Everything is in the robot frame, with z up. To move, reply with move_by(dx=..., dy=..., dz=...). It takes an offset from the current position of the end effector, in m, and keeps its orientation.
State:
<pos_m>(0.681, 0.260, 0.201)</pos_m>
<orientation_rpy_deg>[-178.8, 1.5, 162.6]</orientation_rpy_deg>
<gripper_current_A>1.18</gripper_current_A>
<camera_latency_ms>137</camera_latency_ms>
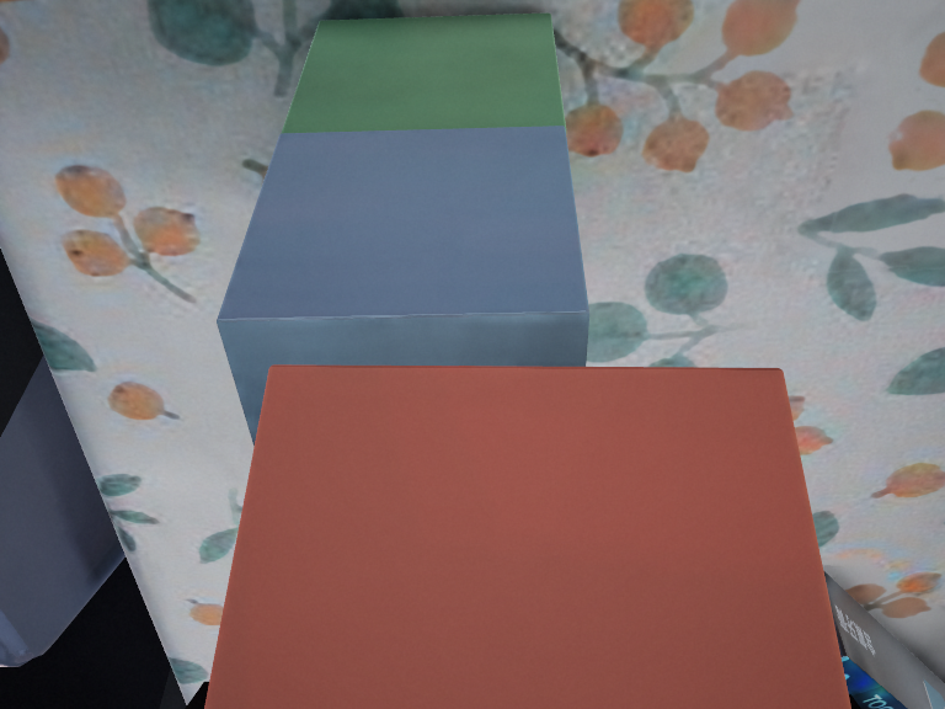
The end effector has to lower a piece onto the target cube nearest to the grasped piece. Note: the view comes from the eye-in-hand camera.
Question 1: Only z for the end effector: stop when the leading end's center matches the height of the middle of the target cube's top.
move_by(dx=0.000, dy=0.000, dz=-0.031)
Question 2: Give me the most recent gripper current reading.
1.18 A
